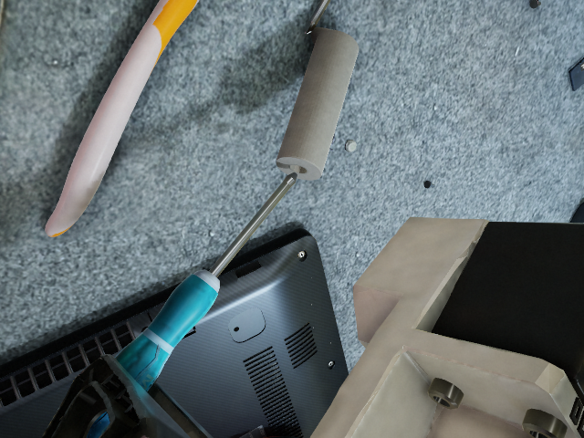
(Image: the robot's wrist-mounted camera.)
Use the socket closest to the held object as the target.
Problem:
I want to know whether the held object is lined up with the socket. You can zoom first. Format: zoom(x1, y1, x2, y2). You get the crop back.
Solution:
zoom(210, 140, 330, 260)
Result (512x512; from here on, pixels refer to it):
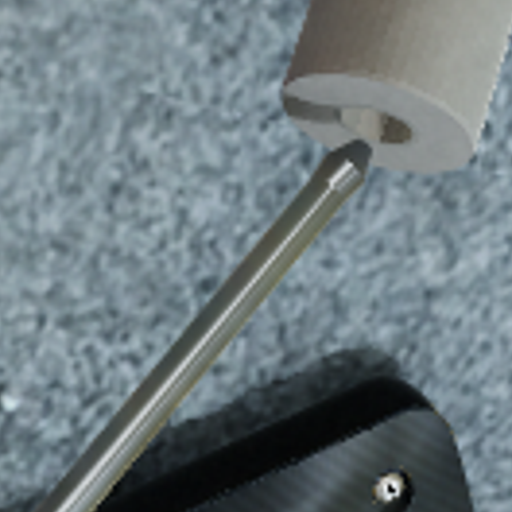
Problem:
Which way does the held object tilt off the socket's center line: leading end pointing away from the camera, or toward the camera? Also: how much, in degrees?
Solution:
Away, 2°
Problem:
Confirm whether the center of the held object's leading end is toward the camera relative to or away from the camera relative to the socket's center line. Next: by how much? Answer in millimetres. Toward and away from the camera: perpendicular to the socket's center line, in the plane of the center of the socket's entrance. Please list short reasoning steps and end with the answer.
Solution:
Leading end at [363, 145], socket at [376, 125]
Gap along the axis ≈ 2.4 mm
Pushed straight in, it lands at [371, 122]
Its miss has a component of 1.4 px toward the camera
Scale that way ≈ 4.42 px/mm
Offset = 1.4 / 4.42 = 0.3 mm
Answer: Toward, 0.3 mm
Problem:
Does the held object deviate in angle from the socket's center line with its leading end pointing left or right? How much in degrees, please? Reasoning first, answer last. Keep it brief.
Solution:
Leading end at [363, 145]
30 mm back along its center line: [167, 393]
If it were straight, that would be at [267, 447]
The difference has a component of 111.6 px left
At about 11.49 px/mm, that's 111.6 / 11.49 = 9.7 mm
Its tail end leans asin(9.7 / 30) = 19° that way, so its leading end points right
Answer: Right, 19°
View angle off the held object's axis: 66°
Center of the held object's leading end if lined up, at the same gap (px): [369, 148]
